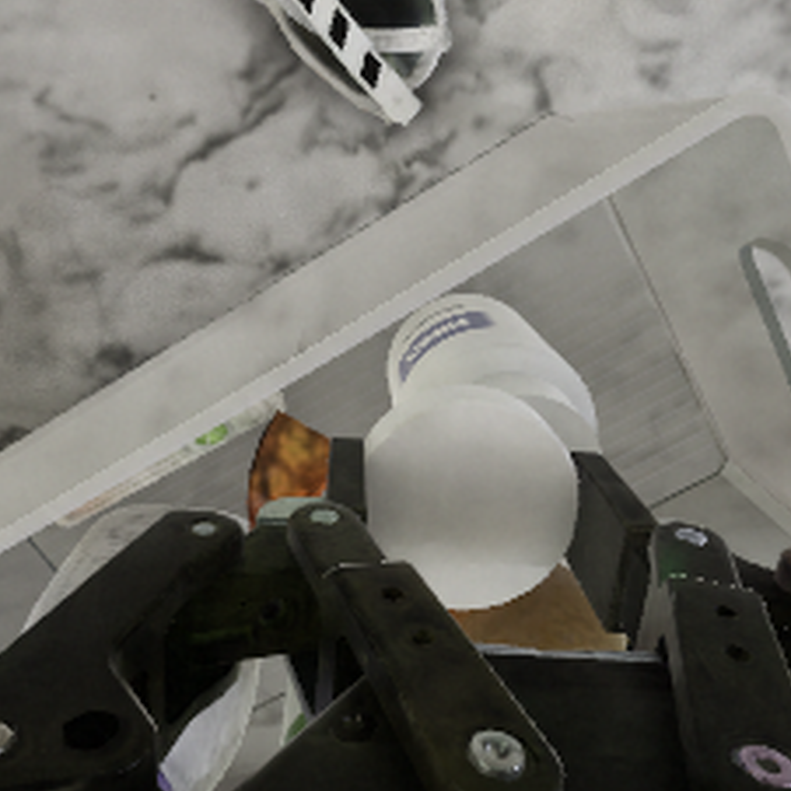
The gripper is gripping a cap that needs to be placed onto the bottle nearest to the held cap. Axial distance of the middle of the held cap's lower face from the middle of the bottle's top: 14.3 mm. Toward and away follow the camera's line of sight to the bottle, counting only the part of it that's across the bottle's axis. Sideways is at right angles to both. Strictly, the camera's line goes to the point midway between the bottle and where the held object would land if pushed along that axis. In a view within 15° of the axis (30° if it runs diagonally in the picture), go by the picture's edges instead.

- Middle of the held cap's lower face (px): (458, 486)
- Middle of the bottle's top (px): (518, 474)
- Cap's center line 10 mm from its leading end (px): (465, 504)
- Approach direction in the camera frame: [-0.01, -0.35, 0.94]
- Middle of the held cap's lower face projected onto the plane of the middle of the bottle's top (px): (449, 461)
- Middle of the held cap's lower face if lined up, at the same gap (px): (532, 501)
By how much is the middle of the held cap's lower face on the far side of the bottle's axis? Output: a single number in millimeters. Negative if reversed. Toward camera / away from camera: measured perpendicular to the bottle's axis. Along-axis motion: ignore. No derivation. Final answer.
-10.3
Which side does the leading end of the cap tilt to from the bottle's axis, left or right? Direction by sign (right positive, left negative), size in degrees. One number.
-2
